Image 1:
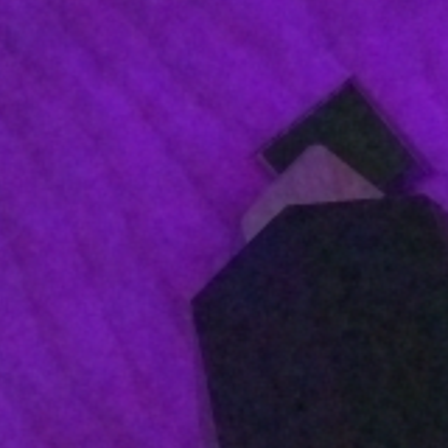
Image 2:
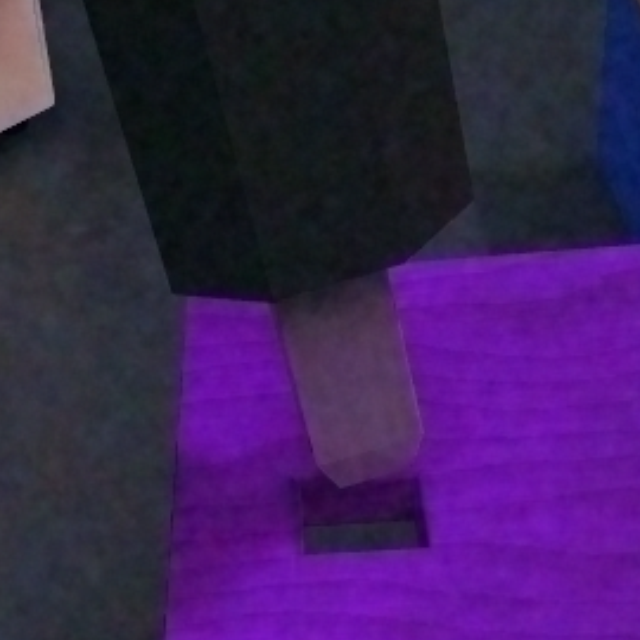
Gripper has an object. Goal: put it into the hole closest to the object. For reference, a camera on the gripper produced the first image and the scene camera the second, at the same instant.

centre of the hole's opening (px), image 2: (360, 509)

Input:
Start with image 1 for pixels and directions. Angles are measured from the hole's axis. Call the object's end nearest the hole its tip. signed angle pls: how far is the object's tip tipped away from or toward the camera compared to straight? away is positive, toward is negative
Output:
-11°

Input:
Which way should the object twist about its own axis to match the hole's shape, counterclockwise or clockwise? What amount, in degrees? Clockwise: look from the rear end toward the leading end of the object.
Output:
9 degrees clockwise

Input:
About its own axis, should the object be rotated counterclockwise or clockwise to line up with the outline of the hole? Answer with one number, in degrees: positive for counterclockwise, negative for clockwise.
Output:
-9
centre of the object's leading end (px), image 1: (313, 192)
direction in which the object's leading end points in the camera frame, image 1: [-0.21, -0.53, 0.82]
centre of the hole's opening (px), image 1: (341, 168)
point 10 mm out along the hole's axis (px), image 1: (353, 205)
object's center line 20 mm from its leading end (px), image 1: (349, 312)
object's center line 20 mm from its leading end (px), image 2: (321, 270)
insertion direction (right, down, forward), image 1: [-0.17, -0.38, 0.91]
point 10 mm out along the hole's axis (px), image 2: (357, 420)
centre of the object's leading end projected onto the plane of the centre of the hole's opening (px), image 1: (310, 179)
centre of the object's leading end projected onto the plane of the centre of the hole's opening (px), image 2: (369, 491)
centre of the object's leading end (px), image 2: (368, 461)
